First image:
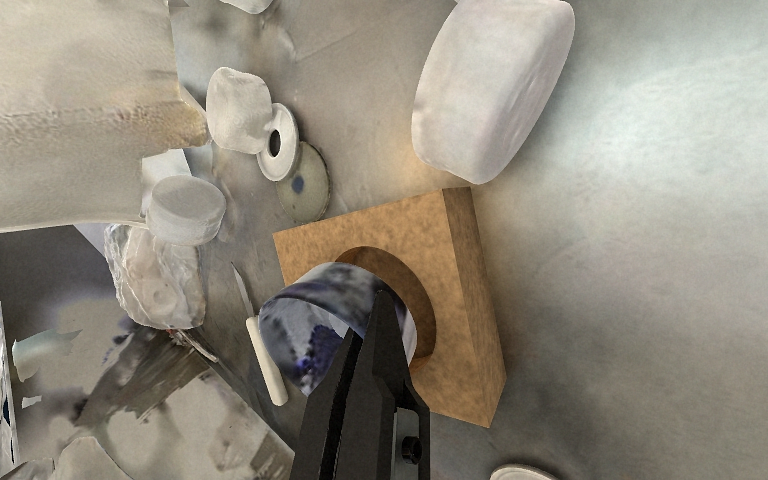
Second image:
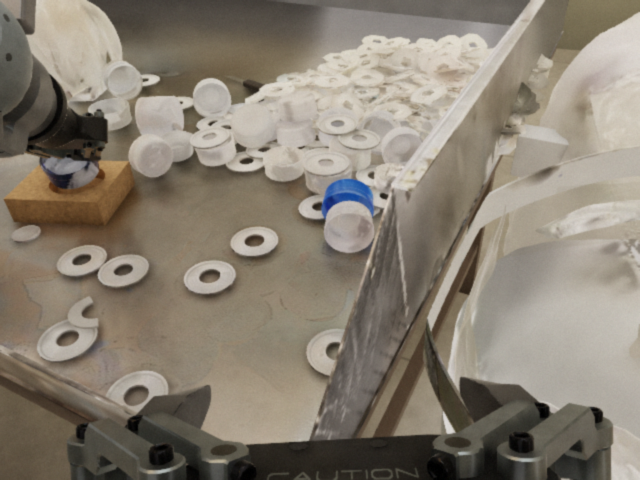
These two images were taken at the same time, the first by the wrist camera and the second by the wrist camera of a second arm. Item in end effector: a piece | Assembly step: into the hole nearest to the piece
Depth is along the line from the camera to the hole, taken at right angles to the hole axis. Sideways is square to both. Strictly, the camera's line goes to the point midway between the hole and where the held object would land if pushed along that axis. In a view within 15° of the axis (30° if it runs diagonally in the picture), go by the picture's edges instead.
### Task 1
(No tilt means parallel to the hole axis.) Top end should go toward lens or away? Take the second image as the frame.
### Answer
away
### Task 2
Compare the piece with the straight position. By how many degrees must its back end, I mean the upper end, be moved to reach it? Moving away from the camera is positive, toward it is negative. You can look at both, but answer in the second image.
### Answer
+15.9°
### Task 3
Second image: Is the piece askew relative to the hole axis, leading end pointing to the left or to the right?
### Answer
Right
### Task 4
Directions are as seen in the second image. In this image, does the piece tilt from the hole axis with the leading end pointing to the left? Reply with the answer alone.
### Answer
No
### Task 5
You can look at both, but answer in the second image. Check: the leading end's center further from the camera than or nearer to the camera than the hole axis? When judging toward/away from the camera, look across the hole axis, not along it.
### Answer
Further
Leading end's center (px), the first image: (357, 315)
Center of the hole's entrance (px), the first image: (373, 312)
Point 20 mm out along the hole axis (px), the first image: (344, 331)
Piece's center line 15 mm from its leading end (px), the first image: (339, 339)
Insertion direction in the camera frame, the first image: [0.58, -0.19, 0.80]
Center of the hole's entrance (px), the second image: (77, 179)
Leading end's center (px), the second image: (74, 172)
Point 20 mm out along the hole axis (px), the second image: (72, 165)
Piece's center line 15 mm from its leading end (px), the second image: (70, 163)
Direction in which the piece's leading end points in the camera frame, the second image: [-0.02, 0.59, 0.81]
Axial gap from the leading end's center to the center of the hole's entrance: 9.2 mm
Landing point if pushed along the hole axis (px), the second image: (77, 178)
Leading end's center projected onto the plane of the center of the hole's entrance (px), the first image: (369, 307)
